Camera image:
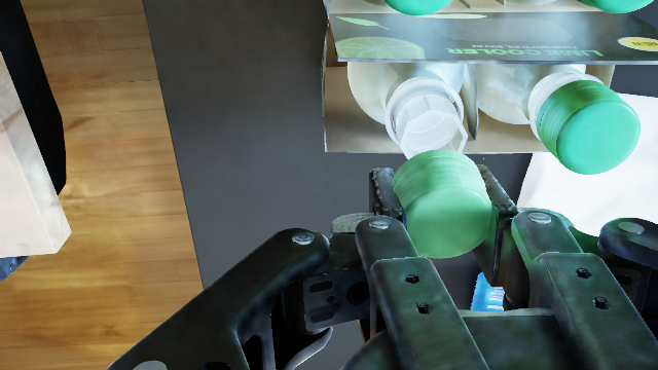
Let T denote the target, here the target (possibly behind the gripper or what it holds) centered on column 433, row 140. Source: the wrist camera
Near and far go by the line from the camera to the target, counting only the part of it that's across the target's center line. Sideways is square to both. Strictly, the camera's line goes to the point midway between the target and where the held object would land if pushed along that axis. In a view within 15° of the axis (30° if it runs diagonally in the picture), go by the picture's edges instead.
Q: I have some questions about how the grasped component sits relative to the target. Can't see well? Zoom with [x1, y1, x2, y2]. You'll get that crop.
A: [350, 70, 540, 260]
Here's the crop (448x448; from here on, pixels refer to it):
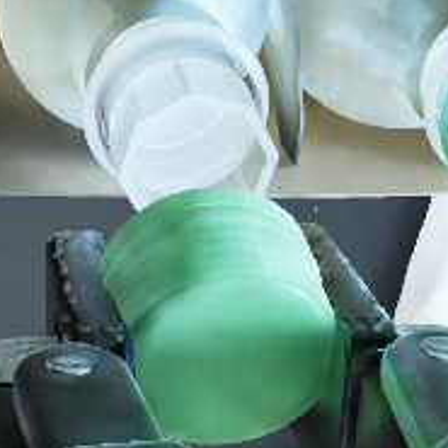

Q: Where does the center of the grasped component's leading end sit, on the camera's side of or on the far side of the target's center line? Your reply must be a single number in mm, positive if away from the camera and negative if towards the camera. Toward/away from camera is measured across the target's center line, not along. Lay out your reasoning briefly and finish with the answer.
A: Leading end at (202, 276), target at (198, 167)
Gap along the axis ≈ 15.2 mm
Pushed straight on, it lands at (182, 219)
Its miss has a component of 44.1 px away from the camera
Scale that way ≈ 6.75 px/mm
Offset = 44.1 / 6.75 = 6.5 mm
Final answer: +6.5

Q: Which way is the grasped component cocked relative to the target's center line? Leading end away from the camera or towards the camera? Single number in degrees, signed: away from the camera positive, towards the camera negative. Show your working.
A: Leading end at (202, 276)
10 mm back along its center line: (216, 326)
If it were straight, that would be at (217, 318)
The difference has a component of 7.7 px away from the camera
At about 7.25 px/mm, that's 7.7 / 7.25 = 1.1 mm
Its back end leans asin(1.1 / 10) = 6° that way, so its leading end points towards the camera
Final answer: -6

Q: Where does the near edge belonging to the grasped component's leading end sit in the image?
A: (170, 193)

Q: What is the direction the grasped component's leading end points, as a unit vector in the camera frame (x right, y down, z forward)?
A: [-0.01, -0.58, 0.81]

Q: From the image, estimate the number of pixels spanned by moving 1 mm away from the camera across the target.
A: 6.9
